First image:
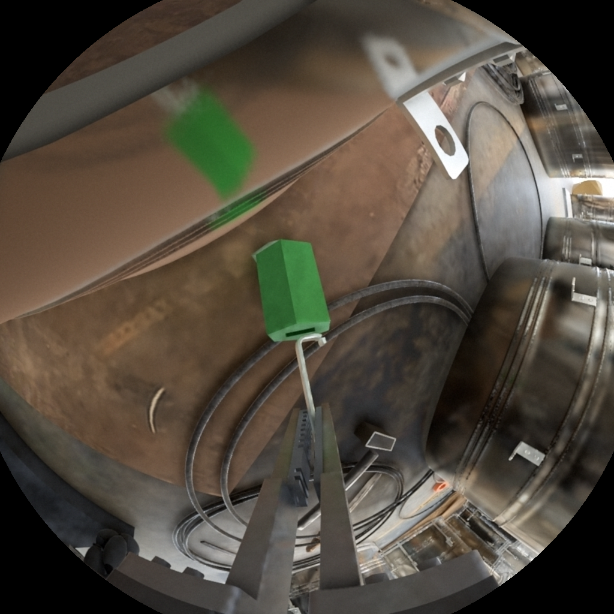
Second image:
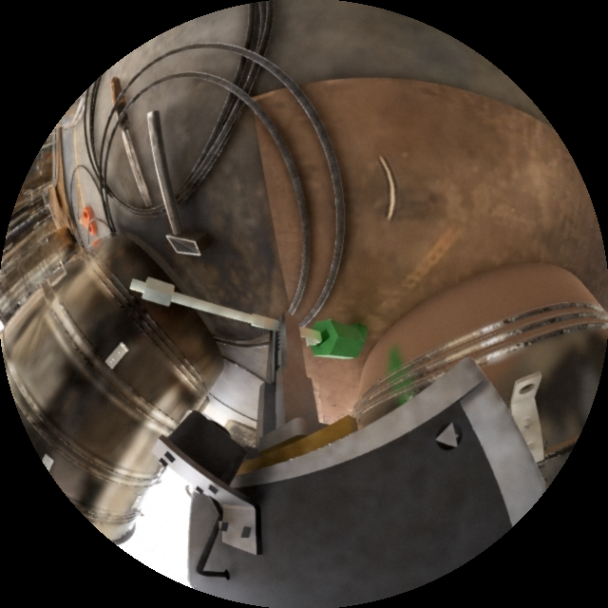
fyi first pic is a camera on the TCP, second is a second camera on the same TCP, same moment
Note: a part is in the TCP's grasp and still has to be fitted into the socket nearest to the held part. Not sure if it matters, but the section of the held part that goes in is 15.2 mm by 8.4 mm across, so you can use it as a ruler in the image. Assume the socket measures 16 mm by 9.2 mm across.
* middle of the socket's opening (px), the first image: (300,332)
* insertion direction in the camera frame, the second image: [0.70, 0.25, 0.67]
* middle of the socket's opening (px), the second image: (322,337)
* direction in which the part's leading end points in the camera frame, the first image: [-0.19, -0.93, 0.32]
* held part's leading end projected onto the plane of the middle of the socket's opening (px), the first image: (307,331)
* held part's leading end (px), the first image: (308,335)
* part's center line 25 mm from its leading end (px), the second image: (296,335)
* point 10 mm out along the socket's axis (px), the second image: (314,336)
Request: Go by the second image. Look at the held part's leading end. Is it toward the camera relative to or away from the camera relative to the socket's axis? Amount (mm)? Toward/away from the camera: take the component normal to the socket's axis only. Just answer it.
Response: 3 mm away
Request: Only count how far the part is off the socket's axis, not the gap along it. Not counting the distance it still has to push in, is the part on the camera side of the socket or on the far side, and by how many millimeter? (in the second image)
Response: On the far side, 3 mm.
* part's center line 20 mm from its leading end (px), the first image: (316,373)
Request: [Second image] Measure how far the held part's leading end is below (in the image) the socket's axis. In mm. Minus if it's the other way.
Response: 2
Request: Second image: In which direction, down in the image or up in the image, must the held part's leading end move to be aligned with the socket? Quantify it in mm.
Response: 2 mm up
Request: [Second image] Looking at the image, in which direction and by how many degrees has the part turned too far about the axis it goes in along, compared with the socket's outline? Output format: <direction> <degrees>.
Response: clockwise 12
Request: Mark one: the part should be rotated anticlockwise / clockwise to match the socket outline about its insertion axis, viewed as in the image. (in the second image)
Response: anticlockwise
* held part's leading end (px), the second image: (317,339)
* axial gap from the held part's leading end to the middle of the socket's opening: 2 mm
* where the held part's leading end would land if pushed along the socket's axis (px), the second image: (318,339)
